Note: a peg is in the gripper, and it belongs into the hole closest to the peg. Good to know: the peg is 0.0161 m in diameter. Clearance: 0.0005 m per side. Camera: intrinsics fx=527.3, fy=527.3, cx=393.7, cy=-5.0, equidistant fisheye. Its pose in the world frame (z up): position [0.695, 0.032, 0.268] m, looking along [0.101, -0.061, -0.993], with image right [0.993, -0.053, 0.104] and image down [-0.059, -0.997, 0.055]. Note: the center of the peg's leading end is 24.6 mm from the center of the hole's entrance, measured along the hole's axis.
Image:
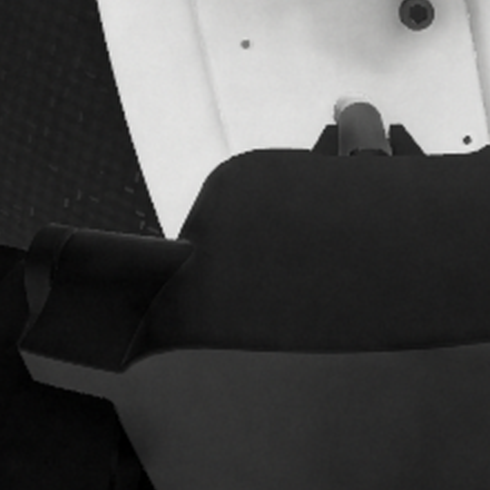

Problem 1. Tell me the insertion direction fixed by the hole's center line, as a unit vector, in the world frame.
[0.00, 0.00, -1.00]
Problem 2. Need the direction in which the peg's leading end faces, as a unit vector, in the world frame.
[0.00, 0.01, -1.00]
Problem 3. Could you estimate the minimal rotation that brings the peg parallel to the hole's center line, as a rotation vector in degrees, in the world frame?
[0, 0, 0]
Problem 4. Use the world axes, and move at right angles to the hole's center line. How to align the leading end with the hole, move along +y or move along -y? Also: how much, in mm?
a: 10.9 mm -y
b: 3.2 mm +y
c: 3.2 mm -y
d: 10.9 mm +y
c
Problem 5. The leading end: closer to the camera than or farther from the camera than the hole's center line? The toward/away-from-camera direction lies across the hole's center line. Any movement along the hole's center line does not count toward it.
closer
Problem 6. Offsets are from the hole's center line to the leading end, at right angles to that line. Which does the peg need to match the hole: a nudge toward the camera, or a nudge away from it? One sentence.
It needs a nudge away from the camera.
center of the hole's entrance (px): [353, 112]
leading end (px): [360, 122]
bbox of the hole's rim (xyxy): [333, 93, 374, 132]
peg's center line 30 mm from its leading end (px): [364, 150]
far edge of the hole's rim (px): [356, 132]
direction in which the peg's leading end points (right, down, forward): [-0.10, -0.06, 0.99]
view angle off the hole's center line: 16°
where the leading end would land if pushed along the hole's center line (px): [357, 105]
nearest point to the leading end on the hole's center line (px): [355, 130]
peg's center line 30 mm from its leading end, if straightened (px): [364, 149]
